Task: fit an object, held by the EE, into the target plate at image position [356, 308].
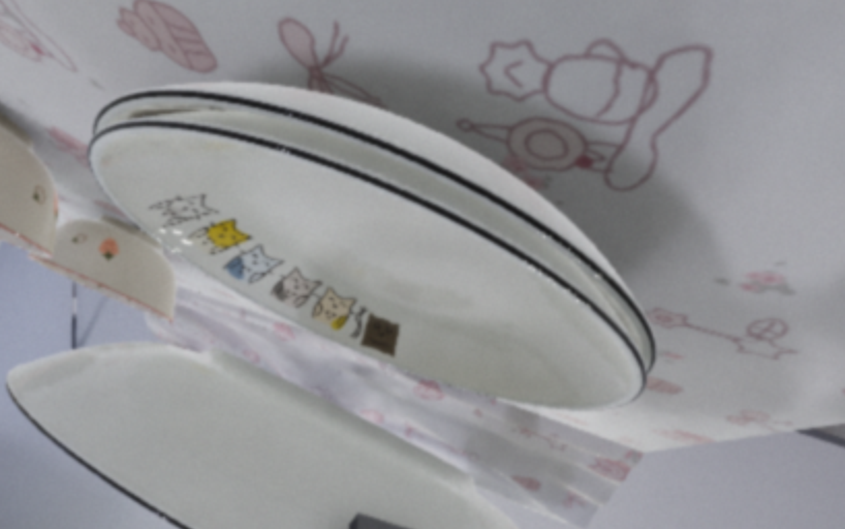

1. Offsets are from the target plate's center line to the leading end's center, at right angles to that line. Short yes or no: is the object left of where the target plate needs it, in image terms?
No
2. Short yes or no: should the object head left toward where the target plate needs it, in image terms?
Yes
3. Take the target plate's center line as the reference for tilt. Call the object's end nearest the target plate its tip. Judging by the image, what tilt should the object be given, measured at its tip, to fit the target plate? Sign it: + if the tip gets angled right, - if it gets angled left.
-3.8°
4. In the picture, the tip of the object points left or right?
right
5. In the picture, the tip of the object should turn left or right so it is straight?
left
